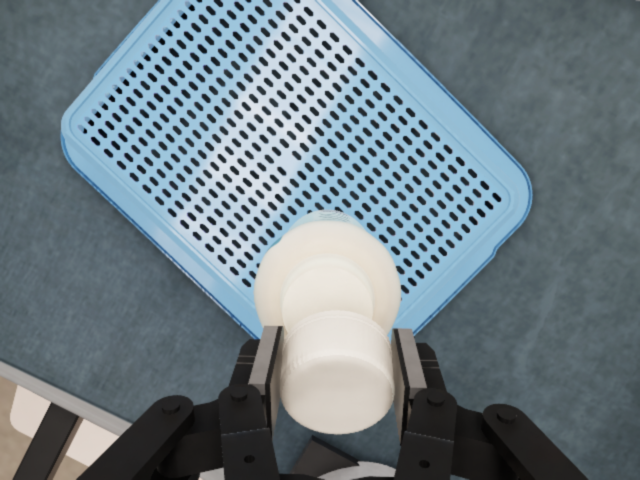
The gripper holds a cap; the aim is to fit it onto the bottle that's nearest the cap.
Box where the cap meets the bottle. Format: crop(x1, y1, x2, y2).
crop(240, 220, 500, 480)
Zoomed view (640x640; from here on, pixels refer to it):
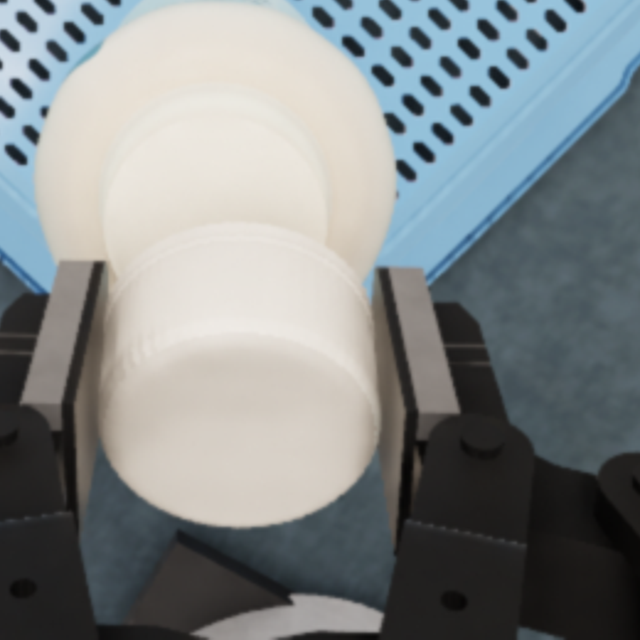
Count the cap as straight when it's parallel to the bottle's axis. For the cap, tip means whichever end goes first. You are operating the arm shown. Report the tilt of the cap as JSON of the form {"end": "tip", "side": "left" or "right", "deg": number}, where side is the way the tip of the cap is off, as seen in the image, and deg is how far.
{"end": "tip", "side": "right", "deg": 2}
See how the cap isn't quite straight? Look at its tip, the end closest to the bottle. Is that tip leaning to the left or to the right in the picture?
Right
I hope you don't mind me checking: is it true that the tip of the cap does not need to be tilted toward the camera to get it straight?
Yes
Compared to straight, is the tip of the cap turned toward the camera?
Yes
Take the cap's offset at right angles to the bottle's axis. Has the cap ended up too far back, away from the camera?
Yes
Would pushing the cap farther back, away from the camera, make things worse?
Yes
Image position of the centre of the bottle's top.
(215, 226)
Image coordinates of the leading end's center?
(238, 328)
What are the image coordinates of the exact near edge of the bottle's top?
(211, 114)
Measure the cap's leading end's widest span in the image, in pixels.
270 px
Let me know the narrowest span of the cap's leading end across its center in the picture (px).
204 px
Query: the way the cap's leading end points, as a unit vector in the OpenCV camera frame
[0.02, -0.51, 0.86]
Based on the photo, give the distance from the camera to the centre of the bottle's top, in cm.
20.6 cm
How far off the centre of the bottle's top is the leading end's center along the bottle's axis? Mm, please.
Can't tell exactly from nearly end-on: probably 3 to 24 mm. A side view would help.
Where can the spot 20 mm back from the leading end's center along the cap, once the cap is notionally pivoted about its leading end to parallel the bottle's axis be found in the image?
(241, 377)
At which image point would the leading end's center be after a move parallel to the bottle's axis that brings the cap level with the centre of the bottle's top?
(237, 308)
